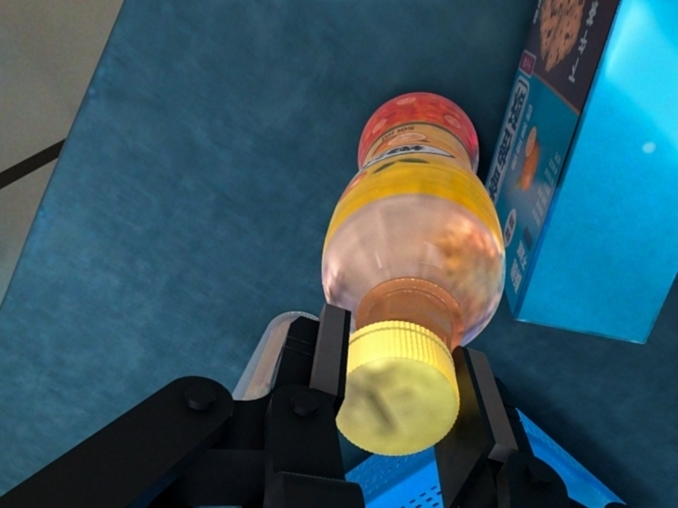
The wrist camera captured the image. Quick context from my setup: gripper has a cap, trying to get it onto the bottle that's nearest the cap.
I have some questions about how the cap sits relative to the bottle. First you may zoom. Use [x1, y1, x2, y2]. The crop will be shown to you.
[270, 260, 460, 450]
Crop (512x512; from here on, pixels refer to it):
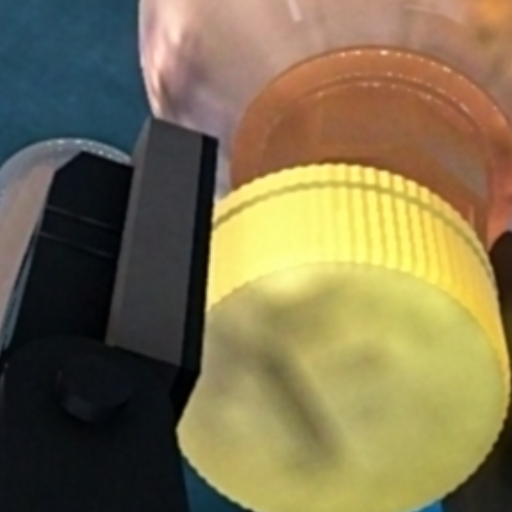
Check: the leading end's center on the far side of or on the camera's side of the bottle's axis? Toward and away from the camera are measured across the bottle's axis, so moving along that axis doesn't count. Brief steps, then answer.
Leading end at [329, 303], bottle at [371, 243]
Gap along the axis ≈ 15.1 mm
Pushed straight on, it lands at [335, 211]
Its miss has a component of 29.5 px towards the camera
Scale that way ≈ 8.18 px/mm
Offset = 29.5 / 8.18 = 3.6 mm
=> Camera's side
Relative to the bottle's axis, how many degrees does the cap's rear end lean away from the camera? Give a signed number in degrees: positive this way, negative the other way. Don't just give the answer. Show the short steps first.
Leading end at [329, 303]
10 mm back along its center line: [335, 373]
If it were straight, that would be at [325, 374]
The difference has a component of 2.0 px towards the camera
At about 9.11 px/mm, that's 2.0 / 9.11 = 0.2 mm
Its rear end leans asin(0.2 / 10) = 1° that way, so its leading end points away from the camera
=> -1
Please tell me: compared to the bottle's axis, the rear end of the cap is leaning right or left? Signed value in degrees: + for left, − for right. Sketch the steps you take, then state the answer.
Leading end at [329, 303]
10 mm back along its center line: [335, 373]
If it were straight, that would be at [325, 374]
The difference has a component of 9.8 px right
At about 11.57 px/mm, that's 9.8 / 11.57 = 0.8 mm
Its rear end leans asin(0.8 / 10) = 5° that way, so its leading end points left
=> -5
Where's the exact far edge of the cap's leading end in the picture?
[325, 433]
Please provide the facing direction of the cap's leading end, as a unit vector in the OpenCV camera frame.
[0.03, -0.41, 0.91]
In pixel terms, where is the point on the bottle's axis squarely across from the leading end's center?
[369, 337]
